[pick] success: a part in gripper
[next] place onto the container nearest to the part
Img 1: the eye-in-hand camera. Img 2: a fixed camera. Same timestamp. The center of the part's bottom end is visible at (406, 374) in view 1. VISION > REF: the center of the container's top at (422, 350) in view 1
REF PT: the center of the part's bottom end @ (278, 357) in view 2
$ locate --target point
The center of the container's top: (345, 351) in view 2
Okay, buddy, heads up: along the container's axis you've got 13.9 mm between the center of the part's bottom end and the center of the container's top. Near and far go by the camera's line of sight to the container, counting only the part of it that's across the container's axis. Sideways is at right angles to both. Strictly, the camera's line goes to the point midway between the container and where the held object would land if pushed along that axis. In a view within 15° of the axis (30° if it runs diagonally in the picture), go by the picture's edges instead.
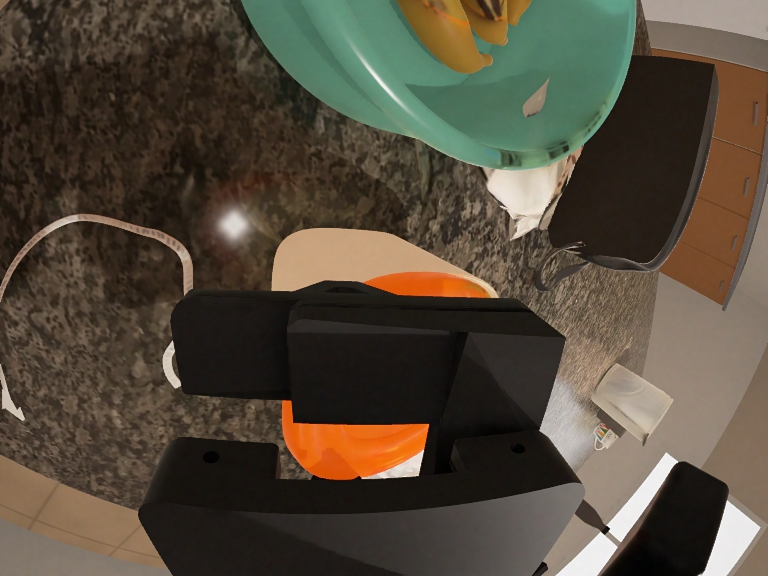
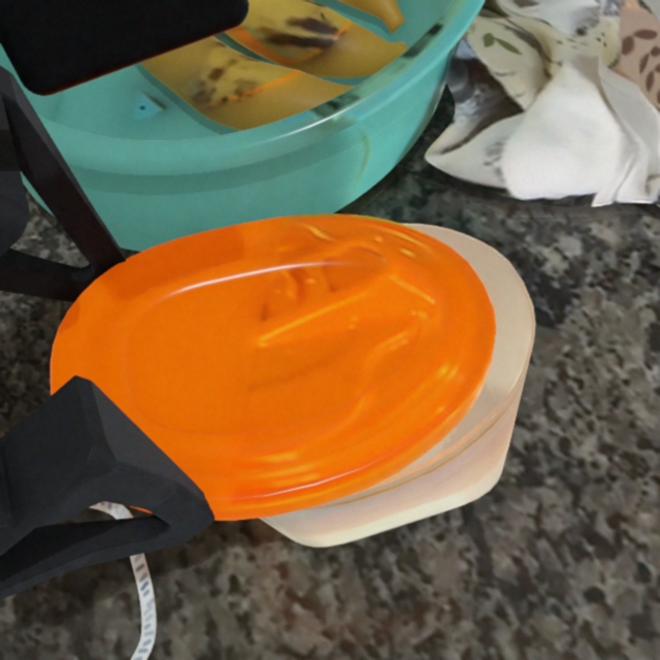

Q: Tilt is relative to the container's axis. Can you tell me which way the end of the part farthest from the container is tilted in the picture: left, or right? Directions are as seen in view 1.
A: Right
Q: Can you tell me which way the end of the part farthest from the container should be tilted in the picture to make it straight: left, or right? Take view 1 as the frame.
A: Left
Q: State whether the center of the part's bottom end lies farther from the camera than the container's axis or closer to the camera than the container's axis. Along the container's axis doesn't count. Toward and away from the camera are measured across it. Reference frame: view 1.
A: Closer
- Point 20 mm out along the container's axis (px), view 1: (446, 372)
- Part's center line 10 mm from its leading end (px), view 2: (275, 337)
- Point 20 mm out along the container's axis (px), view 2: (335, 321)
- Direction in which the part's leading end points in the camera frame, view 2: [0.05, 0.61, 0.79]
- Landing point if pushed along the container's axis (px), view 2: (288, 376)
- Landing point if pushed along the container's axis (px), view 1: (391, 358)
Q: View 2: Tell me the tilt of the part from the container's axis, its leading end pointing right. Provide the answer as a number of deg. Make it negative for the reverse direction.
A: -9
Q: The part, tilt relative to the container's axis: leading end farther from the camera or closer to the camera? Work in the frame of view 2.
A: Closer
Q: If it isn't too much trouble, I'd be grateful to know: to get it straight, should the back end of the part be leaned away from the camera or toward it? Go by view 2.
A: Toward
